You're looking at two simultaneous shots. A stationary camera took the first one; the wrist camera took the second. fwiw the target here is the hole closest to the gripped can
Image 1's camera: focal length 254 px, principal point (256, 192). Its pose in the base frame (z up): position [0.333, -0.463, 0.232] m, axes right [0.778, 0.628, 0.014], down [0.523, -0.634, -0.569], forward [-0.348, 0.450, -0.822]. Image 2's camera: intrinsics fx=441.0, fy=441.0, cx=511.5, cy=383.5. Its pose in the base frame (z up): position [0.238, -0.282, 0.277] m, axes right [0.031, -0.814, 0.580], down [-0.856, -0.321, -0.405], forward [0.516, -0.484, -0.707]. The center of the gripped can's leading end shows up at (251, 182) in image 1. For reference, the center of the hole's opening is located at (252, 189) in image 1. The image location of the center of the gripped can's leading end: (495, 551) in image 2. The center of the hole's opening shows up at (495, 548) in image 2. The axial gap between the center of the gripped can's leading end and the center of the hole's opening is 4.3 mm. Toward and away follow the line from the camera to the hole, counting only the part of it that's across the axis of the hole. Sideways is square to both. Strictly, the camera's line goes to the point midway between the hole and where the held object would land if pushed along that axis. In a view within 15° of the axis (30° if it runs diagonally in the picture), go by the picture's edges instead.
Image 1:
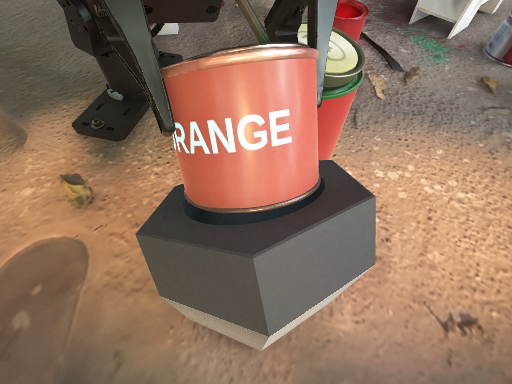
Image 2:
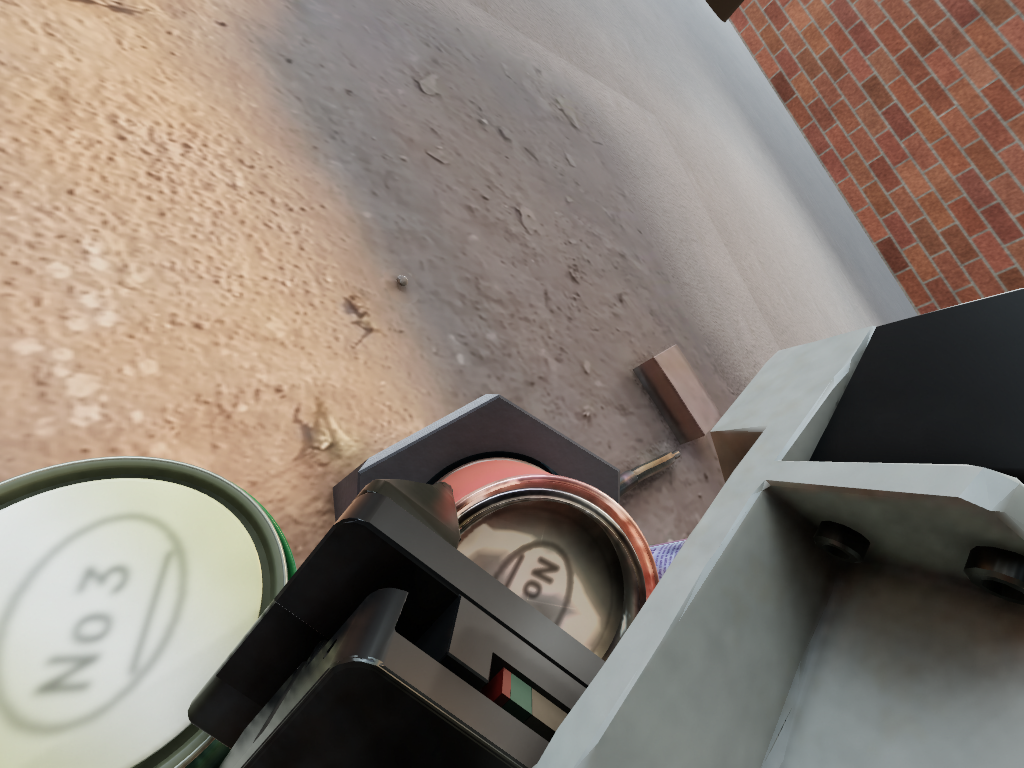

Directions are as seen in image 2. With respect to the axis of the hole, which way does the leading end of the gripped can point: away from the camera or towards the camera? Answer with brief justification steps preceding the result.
If it were straight, the gripped can would be seen about 22° from end-on
It's seen about 18° from end-on
Its rear end leans 22 - 18 = 4° towards the camera, so its leading end points away from the camera
Answer: Away
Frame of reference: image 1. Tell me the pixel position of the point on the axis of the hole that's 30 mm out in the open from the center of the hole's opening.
(243, 140)
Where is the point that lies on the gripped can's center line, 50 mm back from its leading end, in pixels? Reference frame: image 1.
(241, 94)
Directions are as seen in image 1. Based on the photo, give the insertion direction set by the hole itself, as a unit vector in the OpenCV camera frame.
[0.17, 0.92, 0.36]
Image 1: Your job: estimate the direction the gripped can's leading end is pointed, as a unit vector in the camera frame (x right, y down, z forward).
[0.11, 0.92, 0.38]
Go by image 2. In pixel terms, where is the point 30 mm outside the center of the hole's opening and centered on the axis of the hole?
(508, 576)
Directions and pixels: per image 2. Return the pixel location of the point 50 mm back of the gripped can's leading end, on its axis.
(520, 596)
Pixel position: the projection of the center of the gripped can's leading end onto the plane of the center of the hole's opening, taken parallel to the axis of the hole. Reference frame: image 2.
(494, 547)
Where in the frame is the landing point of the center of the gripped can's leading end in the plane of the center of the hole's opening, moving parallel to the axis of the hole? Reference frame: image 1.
(253, 189)
